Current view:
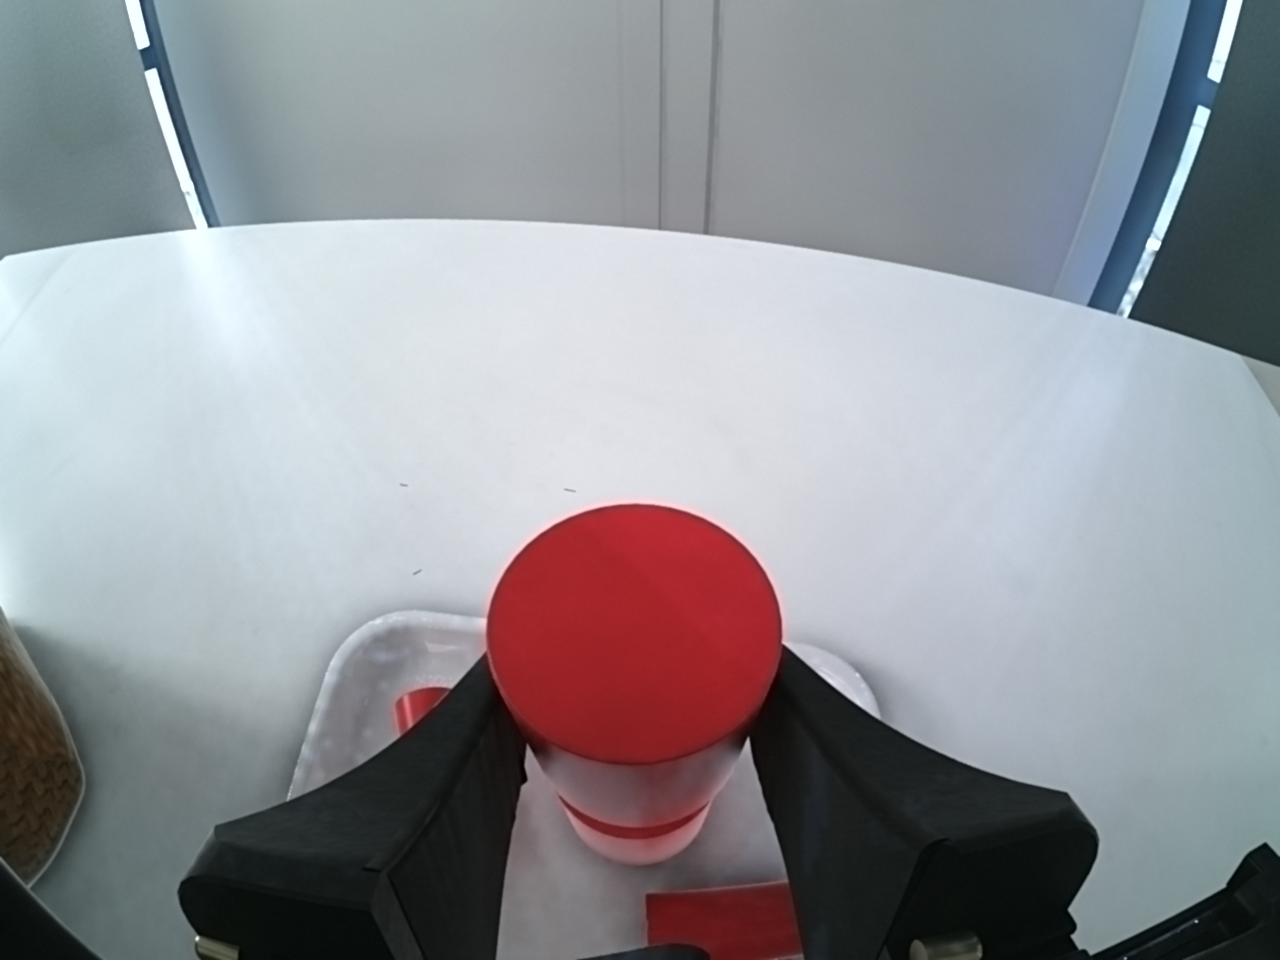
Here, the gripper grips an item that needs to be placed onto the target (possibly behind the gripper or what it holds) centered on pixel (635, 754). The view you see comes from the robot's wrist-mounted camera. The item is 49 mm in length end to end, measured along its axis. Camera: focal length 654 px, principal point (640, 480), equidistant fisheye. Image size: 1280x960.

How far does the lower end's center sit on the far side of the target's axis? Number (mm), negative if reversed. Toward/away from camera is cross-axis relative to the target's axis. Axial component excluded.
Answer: -3

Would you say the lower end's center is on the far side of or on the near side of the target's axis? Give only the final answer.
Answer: near side

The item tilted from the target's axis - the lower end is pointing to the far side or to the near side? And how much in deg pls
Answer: far side, 1°

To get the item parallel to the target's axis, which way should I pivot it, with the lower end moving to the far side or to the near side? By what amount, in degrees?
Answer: near side, 1°

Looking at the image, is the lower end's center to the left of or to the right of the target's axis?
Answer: right

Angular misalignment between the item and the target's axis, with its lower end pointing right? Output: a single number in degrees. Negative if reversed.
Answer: 0

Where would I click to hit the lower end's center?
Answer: (637, 726)

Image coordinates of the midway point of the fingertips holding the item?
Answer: (635, 691)

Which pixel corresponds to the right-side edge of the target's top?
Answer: (724, 749)

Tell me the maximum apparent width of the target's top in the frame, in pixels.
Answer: 176 px

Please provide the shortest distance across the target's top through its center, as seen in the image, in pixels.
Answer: 162 px

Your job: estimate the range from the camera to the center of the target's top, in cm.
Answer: 17.1 cm

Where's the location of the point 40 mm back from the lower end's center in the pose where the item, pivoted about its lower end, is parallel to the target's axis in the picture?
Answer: (635, 642)

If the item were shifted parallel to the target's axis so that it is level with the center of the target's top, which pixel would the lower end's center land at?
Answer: (638, 763)
